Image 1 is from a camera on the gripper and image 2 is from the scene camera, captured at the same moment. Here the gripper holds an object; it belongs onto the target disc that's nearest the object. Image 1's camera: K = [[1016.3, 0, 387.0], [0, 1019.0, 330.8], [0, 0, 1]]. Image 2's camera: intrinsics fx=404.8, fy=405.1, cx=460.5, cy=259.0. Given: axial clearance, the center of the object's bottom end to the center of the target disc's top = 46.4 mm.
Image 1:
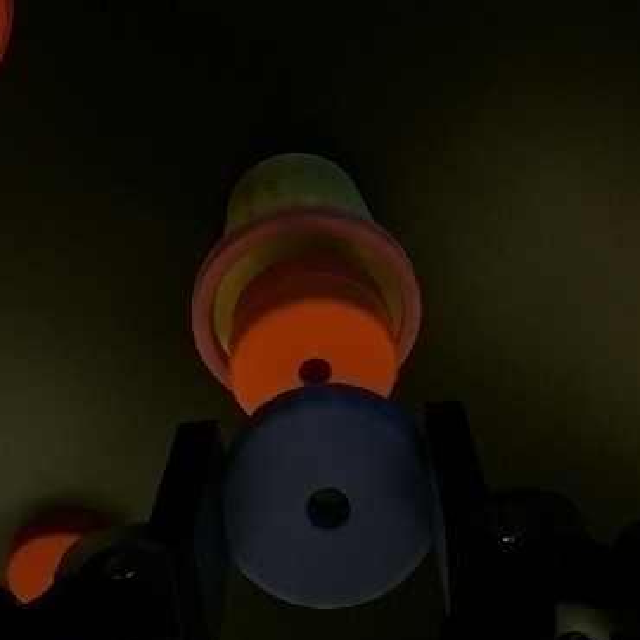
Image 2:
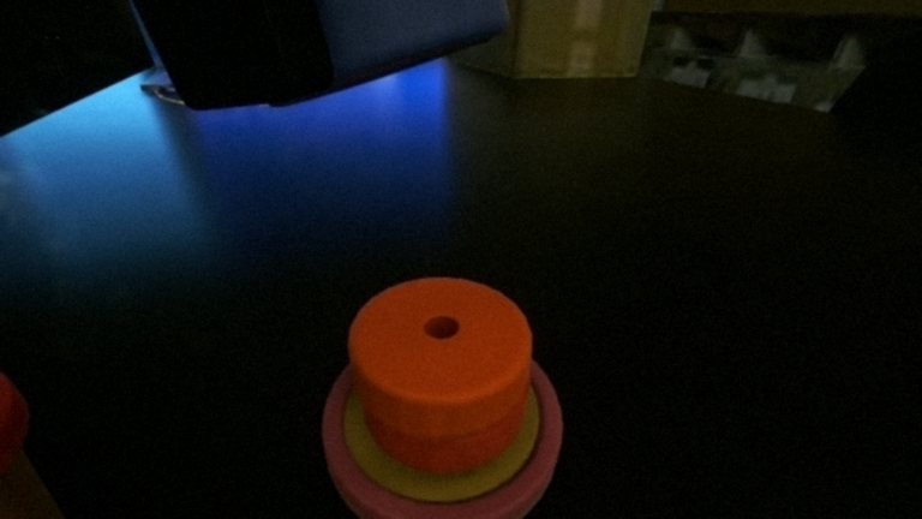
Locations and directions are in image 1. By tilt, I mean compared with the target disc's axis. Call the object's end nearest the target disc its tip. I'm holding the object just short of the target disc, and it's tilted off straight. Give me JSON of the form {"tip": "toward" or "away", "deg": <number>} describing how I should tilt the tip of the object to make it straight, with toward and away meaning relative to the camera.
{"tip": "toward", "deg": 19}
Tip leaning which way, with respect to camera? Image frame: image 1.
Away from the camera.
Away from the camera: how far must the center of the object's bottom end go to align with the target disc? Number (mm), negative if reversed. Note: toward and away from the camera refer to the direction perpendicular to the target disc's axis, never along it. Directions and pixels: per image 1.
9.0
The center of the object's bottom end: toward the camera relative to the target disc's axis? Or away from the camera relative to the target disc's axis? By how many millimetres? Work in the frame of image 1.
9.0 mm toward
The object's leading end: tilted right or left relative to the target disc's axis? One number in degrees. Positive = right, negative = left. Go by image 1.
4
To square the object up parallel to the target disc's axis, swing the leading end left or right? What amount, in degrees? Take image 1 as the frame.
4° left
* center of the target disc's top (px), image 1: (315, 372)
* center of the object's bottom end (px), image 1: (329, 483)
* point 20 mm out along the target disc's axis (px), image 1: (324, 429)
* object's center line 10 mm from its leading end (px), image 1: (328, 506)
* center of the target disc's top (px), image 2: (441, 325)
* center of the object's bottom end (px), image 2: (391, 70)
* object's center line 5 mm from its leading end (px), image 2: (379, 34)
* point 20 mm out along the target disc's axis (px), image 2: (443, 238)
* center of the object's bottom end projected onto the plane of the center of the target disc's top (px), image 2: (403, 313)
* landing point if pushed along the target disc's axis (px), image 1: (307, 338)
